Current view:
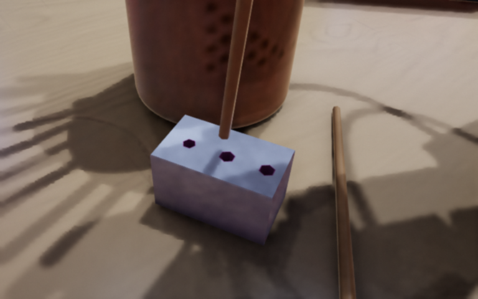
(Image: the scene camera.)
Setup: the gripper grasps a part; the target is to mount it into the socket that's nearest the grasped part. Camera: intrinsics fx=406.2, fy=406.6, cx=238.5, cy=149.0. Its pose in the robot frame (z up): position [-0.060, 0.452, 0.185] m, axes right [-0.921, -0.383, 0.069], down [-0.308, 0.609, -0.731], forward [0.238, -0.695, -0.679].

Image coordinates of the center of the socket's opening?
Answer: [227, 156]

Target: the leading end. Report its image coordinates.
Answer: [224, 136]

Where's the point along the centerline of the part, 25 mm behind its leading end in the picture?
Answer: [231, 85]

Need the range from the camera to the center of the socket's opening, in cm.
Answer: 17.4 cm

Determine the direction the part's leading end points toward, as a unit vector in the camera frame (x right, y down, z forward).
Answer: [-0.14, 0.76, 0.64]

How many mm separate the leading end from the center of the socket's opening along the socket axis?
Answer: 7.5 mm

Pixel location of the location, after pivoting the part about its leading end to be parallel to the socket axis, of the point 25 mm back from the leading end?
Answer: [226, 86]

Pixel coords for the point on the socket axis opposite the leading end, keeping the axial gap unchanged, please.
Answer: [228, 143]

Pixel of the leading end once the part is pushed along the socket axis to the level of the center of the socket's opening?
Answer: [223, 149]

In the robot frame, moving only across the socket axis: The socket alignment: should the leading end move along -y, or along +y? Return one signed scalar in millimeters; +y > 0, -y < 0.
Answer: 3.5

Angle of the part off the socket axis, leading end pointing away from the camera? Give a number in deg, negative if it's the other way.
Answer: -3

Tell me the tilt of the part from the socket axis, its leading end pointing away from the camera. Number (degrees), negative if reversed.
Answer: -3

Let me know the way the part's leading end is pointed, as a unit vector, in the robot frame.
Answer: [0.05, 0.07, -1.00]

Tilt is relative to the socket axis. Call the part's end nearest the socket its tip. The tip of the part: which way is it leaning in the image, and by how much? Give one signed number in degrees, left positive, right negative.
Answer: 4°

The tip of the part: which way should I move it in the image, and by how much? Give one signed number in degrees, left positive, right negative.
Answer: -4°

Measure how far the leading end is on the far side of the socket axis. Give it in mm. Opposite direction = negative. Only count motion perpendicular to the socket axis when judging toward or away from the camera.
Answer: 4.5

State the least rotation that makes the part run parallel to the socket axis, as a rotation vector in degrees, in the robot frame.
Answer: [-4, 3, 0]

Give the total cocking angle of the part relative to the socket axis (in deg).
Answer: 5
